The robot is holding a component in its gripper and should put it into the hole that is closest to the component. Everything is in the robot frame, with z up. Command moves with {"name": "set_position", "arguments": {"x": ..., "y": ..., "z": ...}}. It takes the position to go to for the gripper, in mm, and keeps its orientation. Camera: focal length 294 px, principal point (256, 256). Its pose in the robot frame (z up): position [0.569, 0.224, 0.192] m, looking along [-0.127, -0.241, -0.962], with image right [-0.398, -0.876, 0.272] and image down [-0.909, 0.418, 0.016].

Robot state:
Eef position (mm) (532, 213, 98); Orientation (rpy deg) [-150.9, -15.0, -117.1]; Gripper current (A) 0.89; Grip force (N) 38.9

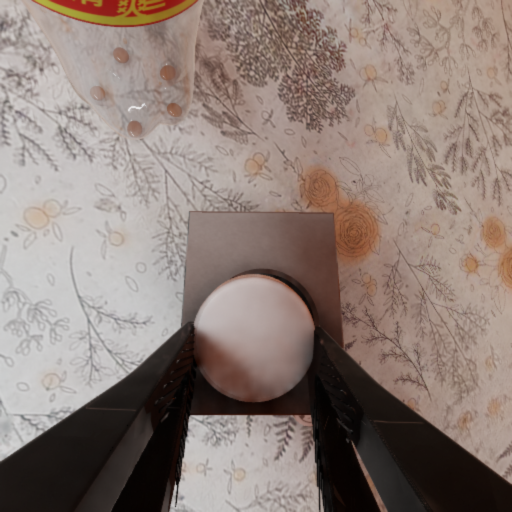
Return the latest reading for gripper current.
0.89 A
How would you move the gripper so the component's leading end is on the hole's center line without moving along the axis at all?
{"name": "set_position", "arguments": {"x": 533, "y": 209, "z": 98}}
